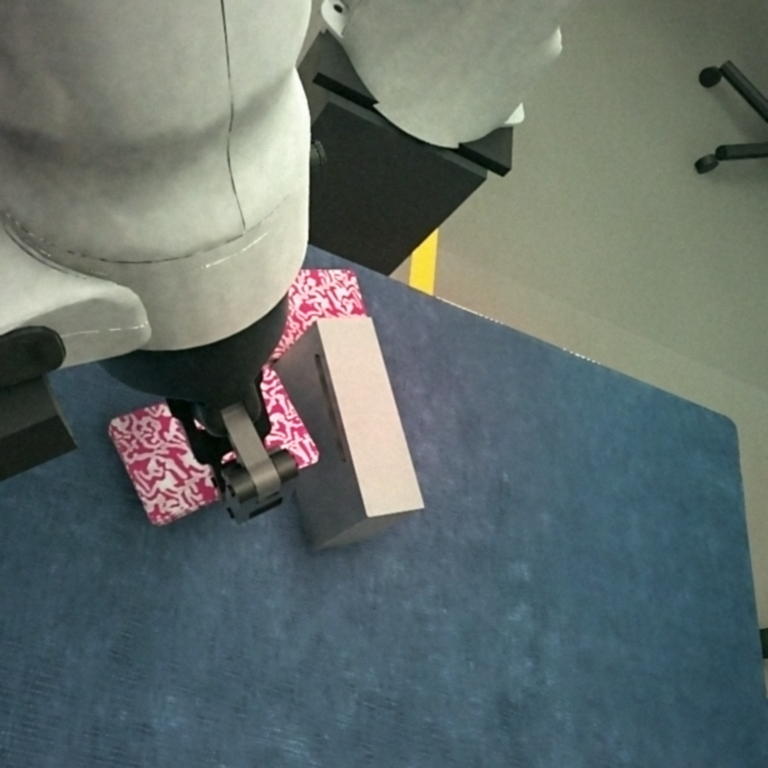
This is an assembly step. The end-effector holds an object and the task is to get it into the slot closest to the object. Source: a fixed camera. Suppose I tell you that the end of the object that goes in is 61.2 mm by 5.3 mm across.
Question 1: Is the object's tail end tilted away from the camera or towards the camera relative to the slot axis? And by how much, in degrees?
Away, 7°

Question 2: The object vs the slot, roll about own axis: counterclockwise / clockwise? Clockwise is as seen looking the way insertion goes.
Counterclockwise

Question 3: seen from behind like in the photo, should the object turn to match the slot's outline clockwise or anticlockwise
clockwise

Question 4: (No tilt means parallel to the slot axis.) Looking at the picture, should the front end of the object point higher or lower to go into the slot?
lower

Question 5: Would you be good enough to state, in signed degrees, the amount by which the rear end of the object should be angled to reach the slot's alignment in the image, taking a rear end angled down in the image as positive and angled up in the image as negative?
-15°

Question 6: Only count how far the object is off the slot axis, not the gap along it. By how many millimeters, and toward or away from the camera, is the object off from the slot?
8 mm away from the camera.

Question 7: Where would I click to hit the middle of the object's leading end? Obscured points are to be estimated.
x=295, y=411

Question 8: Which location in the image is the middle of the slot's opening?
x=329, y=407

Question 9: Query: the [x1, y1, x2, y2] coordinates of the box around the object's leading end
[270, 366, 320, 457]

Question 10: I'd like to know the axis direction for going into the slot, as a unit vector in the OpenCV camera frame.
[0.84, -0.06, 0.54]

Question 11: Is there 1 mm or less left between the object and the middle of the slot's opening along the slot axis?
No

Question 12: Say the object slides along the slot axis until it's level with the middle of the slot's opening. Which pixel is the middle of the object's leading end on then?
x=322, y=409
